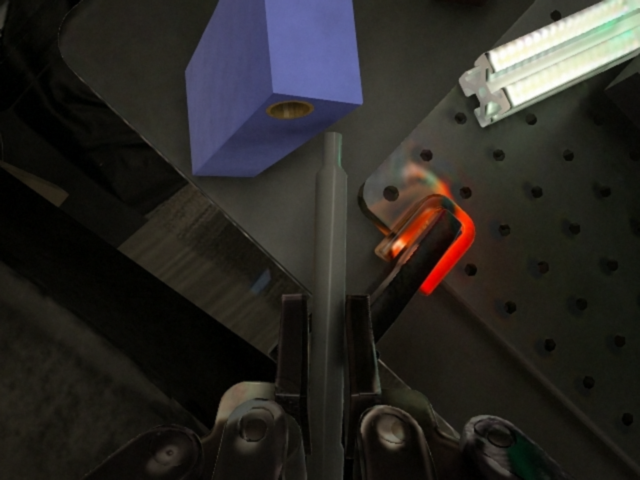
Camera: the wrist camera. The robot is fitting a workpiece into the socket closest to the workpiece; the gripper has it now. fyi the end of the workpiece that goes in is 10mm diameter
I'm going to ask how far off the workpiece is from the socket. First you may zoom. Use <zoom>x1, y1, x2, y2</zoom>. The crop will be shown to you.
<zoom>240, 90, 410, 260</zoom>
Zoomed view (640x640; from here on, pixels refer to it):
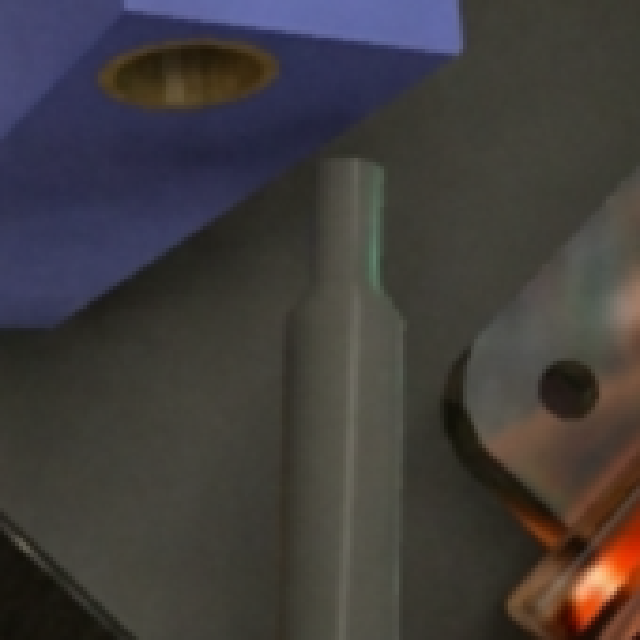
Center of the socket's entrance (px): (188, 76)
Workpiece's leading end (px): (346, 170)
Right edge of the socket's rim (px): (262, 68)
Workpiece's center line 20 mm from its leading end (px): (341, 402)
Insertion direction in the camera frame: [-0.09, -0.99, 0.08]
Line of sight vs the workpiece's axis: 70°
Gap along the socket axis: 5 mm
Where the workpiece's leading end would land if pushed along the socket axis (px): (341, 117)
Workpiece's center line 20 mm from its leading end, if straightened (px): (370, 403)
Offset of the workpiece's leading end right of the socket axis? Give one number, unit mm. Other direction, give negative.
12
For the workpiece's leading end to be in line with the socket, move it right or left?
Left
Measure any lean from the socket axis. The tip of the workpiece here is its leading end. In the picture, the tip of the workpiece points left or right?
right
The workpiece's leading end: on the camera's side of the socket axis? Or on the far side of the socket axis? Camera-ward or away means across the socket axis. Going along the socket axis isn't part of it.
Far side
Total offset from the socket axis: 17 mm
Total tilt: 7°
